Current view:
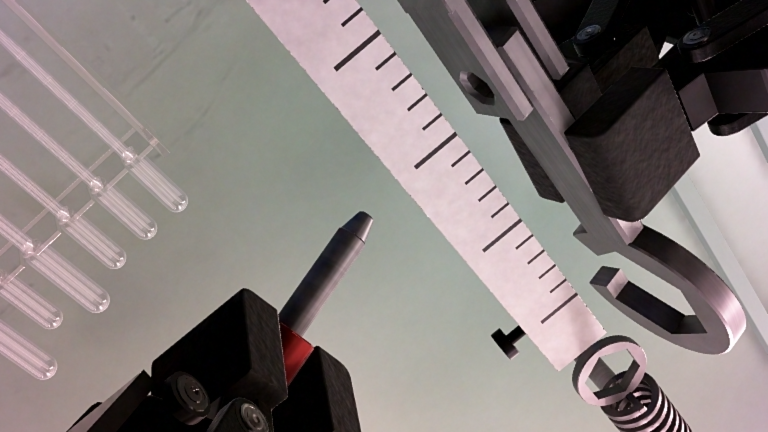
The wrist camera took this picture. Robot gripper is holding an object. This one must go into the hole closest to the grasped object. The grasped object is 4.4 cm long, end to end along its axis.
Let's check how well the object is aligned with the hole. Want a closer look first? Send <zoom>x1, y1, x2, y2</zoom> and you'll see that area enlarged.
<zoom>180, 12, 600, 432</zoom>
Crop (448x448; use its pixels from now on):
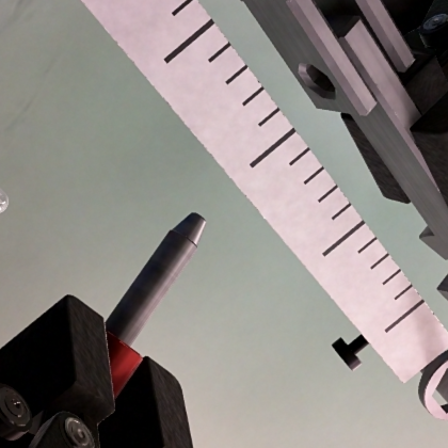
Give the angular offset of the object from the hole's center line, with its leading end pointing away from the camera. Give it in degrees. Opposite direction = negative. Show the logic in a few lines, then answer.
If it were straight, the object would be seen about 77° from end-on
It's seen about 78° from end-on
Its rear end leans 78 - 77 = 1° farther from the camera, so its leading end points closer to the camera
So: -1
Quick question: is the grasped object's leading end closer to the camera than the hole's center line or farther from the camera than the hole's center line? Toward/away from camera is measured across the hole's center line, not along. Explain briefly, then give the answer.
Leading end at [199, 216], hole at [317, 81]
Gap along the axis ≈ 24.8 mm
Pushed straight in, it lands at [303, 100]
Its miss has a component of 24.0 px farther from the camera
Scale that way ≈ 2.73 px/mm
Offset = 24.0 / 2.73 = 8.8 mm
So: Farther
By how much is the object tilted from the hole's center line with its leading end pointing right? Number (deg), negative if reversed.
-7
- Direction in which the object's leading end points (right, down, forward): [0.56, -0.80, 0.21]
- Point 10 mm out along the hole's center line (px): [274, 129]
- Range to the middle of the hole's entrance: 13.5 cm
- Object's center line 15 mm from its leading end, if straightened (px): [132, 291]
